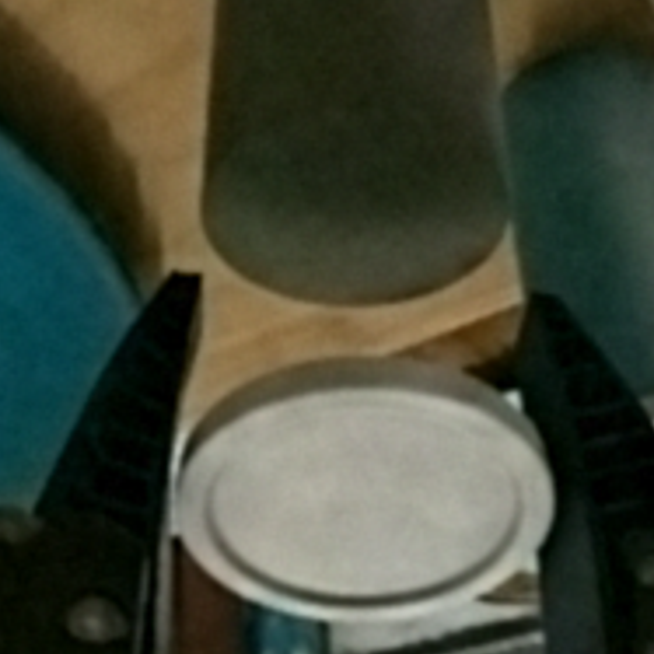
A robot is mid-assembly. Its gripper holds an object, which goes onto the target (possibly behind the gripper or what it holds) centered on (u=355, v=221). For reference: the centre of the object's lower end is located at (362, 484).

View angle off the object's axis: 50.4 degrees
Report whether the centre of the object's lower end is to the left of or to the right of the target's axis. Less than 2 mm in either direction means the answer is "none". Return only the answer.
none
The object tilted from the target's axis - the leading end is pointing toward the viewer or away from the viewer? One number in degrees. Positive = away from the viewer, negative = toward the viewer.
13.9
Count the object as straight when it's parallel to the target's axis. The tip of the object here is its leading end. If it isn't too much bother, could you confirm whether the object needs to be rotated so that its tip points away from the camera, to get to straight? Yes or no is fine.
No
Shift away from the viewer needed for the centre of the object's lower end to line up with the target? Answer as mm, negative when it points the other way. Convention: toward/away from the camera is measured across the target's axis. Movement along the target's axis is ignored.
-7
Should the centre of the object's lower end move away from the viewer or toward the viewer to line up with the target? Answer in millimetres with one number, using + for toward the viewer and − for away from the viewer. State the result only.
7
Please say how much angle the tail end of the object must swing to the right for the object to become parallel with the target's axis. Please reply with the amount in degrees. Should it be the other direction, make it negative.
1.0
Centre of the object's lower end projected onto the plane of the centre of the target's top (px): (357, 255)
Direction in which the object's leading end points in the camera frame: [-0.04, -0.66, 0.75]
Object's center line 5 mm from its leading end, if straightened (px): (363, 525)
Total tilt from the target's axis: 13.9 degrees
